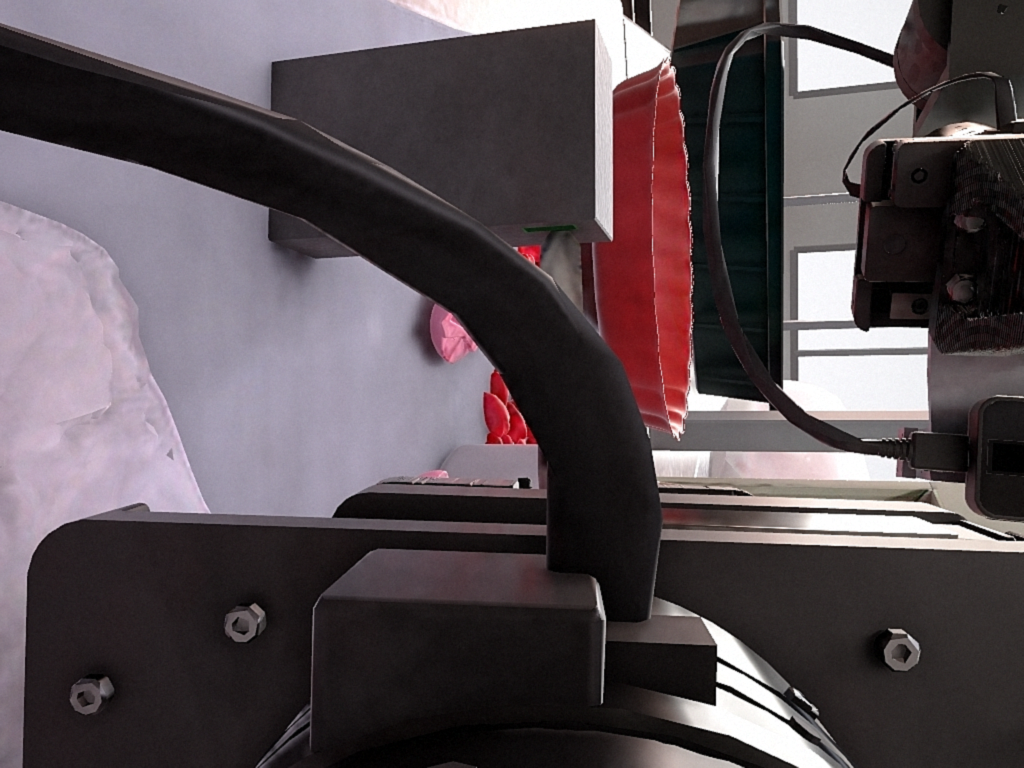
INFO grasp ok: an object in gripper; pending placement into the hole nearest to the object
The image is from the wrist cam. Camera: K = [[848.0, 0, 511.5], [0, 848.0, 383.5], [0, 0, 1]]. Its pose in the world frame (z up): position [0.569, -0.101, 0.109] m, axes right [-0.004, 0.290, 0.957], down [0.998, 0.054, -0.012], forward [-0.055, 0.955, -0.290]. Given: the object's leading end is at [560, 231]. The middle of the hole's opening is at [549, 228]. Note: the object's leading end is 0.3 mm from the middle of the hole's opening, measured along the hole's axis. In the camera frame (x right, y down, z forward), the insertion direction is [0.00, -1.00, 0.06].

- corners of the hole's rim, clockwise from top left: [523, 228], [572, 225], [576, 228], [527, 232]
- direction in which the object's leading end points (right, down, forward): [-0.01, -1.00, 0.02]
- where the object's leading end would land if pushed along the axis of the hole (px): [560, 230]
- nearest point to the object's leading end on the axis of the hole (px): [549, 230]
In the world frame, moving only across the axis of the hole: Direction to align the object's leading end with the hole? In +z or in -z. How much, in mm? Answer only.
-z, 1.8 mm
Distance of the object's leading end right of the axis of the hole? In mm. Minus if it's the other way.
2.2
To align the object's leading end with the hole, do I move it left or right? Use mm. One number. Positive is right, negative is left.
-2.2
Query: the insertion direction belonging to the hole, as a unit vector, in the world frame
[-1.00, 0.00, 0.00]
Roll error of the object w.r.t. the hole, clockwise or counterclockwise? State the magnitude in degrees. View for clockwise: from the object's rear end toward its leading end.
clockwise, 13.4°
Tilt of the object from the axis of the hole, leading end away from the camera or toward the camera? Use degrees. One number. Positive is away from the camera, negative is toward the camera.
-2.1
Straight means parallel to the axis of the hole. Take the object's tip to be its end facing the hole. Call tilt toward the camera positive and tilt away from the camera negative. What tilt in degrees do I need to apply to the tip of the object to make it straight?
-2.1°
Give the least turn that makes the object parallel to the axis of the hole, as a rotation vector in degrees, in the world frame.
[0, 0, -2]
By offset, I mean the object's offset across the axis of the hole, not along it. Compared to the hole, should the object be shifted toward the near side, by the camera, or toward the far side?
Toward the near side, 1.5 mm.
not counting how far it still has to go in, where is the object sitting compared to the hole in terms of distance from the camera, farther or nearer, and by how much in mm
farther, 1.5 mm
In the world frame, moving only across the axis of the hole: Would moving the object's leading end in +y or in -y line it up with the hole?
-y
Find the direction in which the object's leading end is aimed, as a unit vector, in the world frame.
[-1.00, -0.04, 0.00]
